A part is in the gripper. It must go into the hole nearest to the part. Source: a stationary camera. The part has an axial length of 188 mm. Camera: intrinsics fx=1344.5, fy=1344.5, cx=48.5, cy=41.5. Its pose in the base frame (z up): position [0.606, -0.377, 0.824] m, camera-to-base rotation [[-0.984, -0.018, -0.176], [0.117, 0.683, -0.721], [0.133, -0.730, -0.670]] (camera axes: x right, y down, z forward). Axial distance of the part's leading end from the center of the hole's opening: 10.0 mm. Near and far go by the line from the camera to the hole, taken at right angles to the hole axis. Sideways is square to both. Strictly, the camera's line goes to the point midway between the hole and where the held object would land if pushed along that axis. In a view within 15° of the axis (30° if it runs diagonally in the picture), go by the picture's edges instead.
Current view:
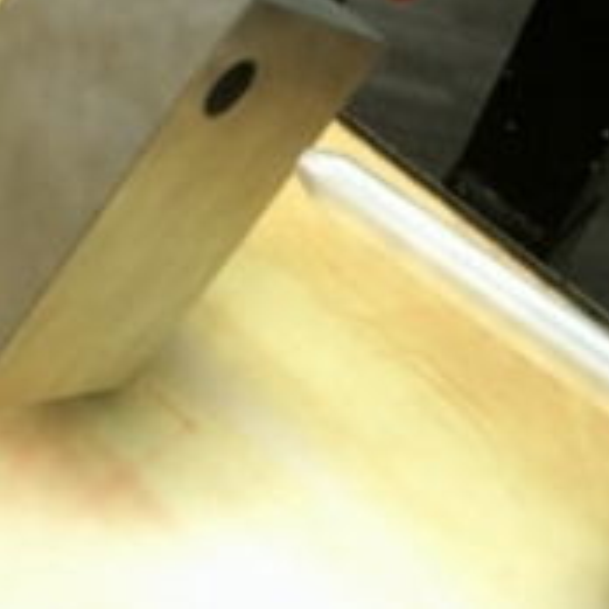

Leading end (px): x=301, y=158
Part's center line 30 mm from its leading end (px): x=553, y=337
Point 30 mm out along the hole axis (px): x=450, y=274
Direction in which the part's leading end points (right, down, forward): [-0.75, -0.55, 0.36]
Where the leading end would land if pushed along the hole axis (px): x=234, y=101
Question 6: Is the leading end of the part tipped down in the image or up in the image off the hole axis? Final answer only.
Down
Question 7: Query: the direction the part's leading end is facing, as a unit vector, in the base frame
[0.69, -0.72, 0.06]
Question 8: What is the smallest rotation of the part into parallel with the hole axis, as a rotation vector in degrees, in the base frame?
[3, 2, -10]
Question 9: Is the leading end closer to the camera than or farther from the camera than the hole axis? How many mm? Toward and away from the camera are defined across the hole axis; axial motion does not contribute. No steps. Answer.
Farther, 3.1 mm
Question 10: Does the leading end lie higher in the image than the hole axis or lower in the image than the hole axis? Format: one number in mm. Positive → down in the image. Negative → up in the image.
0.8
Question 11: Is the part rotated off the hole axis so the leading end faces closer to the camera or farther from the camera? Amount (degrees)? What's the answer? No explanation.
Closer, 10°
